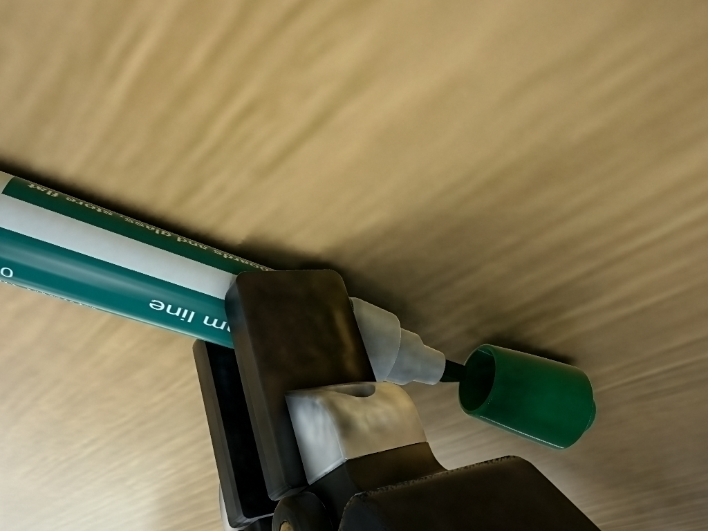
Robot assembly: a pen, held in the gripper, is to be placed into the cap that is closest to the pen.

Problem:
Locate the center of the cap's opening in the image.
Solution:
(476, 379)
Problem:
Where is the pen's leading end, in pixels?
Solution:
(462, 375)
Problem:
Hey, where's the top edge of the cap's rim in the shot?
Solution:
(485, 348)
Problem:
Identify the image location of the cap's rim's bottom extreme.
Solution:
(467, 409)
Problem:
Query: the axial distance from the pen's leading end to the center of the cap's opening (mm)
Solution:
1.9
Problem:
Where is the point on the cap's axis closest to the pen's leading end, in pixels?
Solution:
(469, 376)
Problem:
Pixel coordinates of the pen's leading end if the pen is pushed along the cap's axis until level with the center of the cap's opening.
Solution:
(469, 377)
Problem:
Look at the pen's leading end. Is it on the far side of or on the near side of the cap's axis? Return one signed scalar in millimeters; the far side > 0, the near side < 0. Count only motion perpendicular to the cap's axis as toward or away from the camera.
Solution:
3.0
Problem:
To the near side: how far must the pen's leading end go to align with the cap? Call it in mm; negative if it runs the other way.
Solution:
3.0
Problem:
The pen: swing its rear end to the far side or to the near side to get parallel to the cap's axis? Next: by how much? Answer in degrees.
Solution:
2° to the far side
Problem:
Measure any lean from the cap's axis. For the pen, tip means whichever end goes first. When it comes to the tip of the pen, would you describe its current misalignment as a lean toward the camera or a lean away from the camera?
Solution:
Away
